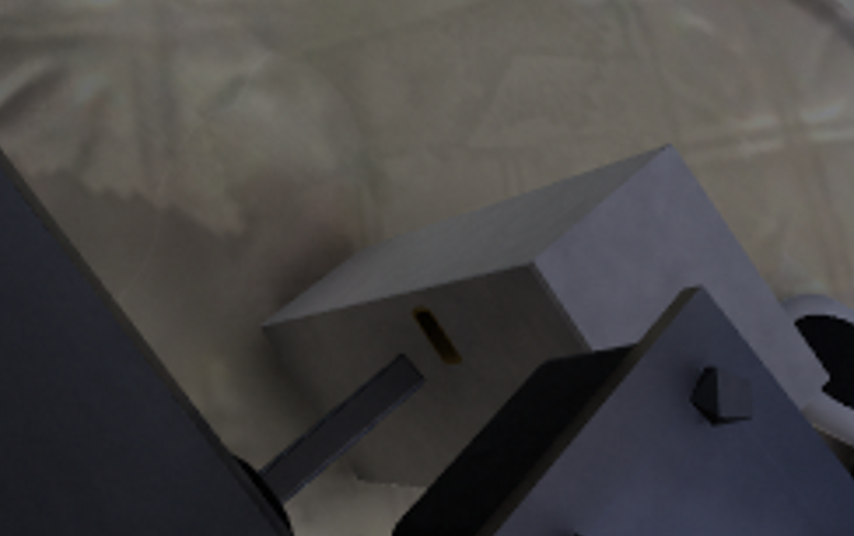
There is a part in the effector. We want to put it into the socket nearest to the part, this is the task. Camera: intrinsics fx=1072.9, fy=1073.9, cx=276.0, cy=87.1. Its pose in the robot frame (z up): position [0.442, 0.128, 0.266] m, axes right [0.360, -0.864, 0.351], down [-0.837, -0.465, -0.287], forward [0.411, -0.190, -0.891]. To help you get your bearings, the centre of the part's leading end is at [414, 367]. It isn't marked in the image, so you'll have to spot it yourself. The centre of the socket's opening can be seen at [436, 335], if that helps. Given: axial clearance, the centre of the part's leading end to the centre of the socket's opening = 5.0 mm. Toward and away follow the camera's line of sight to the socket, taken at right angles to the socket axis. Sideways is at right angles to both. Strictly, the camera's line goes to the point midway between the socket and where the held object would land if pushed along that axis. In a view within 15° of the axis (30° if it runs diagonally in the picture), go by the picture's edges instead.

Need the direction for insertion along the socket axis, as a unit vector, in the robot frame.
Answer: [0.85, -0.52, 0.00]
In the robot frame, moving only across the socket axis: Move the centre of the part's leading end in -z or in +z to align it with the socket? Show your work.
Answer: Move down in the image ≈ -1.5 mm, along [-0.50, -0.83, 0.24]
Move away from the camera ≈ -3.4 mm, along [-0.13, -0.21, -0.97]
z: -1.5 × 0.24 + -3.4 × -0.97 = 2.9 mm
So: +z
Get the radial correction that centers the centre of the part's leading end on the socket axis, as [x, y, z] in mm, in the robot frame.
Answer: [1.2, 2.0, 2.9]
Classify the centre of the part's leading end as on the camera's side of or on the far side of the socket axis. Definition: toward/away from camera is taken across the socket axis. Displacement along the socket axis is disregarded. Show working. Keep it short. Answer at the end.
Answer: Leading end at [414, 367], socket at [436, 335]
Gap along the axis ≈ 5.0 mm
Pushed straight in, it lands at [435, 349]
Its miss has a component of 9.2 px away from the camera
Scale that way ≈ 2.68 px/mm
Offset = 9.2 / 2.68 = 3.4 mm
So: far side
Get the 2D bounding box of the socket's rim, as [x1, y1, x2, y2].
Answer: [415, 311, 457, 359]
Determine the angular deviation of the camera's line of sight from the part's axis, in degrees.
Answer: 71
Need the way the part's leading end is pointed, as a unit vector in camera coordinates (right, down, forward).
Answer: [0.77, -0.51, 0.38]
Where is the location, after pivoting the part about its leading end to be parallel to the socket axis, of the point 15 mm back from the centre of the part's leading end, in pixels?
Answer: [346, 424]
